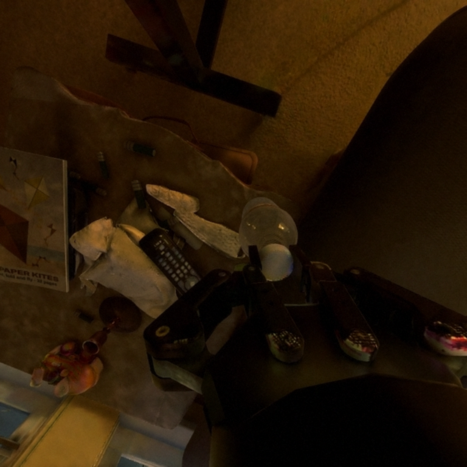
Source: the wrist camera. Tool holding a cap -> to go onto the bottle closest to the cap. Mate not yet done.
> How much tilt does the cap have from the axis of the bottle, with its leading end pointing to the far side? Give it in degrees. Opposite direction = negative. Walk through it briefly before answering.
If it were straight, the cap would be seen about 23° from end-on
It's seen about 32° from end-on
Its tail end leans 32 - 23 = 9° to the far side, so its leading end points to the near side
=> -9
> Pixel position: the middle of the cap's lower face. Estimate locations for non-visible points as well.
(273, 259)
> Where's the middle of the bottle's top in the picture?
(272, 249)
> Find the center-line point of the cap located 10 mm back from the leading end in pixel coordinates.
(275, 266)
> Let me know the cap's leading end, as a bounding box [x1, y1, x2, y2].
[255, 243, 291, 274]
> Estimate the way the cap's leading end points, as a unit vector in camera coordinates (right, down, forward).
[0.00, -0.40, 0.92]
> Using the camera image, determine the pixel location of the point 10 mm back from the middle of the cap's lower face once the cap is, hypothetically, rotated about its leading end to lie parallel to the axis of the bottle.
(275, 264)
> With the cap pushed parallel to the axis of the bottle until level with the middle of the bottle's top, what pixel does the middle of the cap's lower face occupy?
(270, 251)
